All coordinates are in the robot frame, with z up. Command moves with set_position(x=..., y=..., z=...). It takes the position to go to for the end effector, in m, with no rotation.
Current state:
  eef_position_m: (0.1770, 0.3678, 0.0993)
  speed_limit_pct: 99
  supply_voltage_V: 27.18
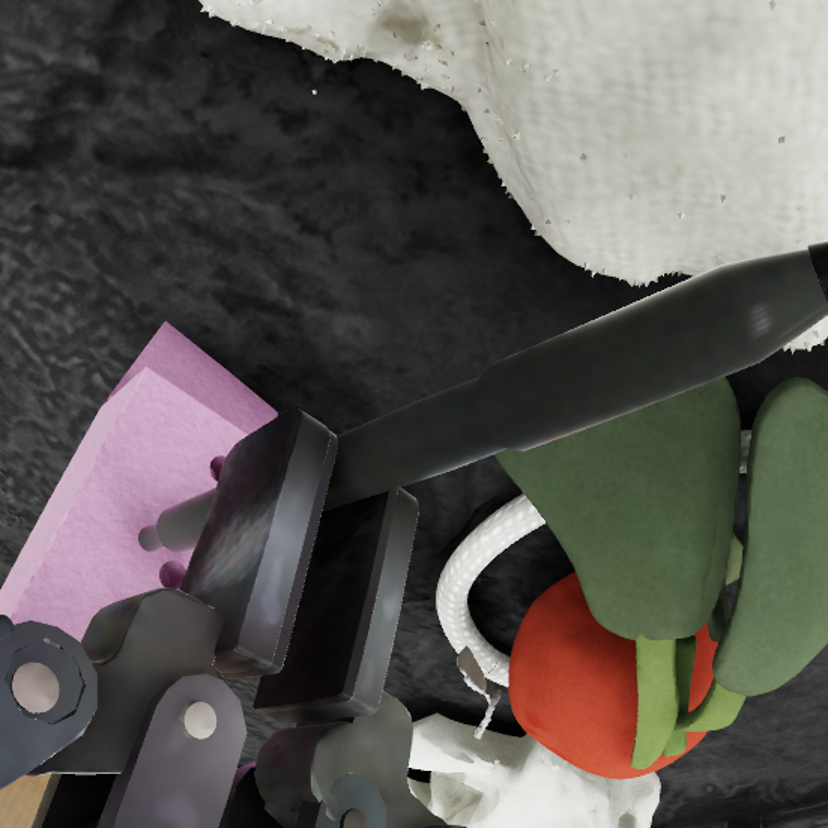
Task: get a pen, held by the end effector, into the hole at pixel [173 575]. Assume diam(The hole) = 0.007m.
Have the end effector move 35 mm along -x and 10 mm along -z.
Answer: set_position(x=0.1420, y=0.3678, z=0.0893)
